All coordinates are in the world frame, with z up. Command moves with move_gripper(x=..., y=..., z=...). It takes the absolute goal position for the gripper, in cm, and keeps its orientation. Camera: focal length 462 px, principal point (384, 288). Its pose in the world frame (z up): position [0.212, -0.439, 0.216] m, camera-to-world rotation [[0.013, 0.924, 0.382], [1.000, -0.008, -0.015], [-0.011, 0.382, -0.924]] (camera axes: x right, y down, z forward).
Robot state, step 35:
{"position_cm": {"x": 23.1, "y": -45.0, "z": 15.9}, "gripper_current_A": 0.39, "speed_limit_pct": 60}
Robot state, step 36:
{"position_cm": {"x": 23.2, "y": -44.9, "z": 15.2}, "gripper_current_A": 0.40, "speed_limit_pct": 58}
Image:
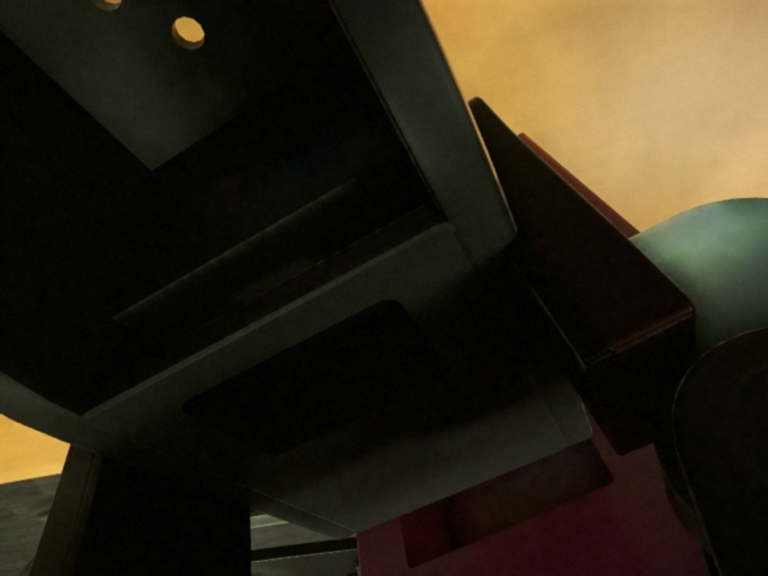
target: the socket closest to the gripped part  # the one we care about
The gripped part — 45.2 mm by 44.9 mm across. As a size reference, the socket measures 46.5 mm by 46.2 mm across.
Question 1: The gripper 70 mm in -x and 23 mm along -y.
move_gripper(x=16.2, y=-47.2, z=15.2)
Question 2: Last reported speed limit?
58%
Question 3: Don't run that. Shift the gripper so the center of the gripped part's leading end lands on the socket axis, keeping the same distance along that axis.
move_gripper(x=23.2, y=-45.2, z=14.7)
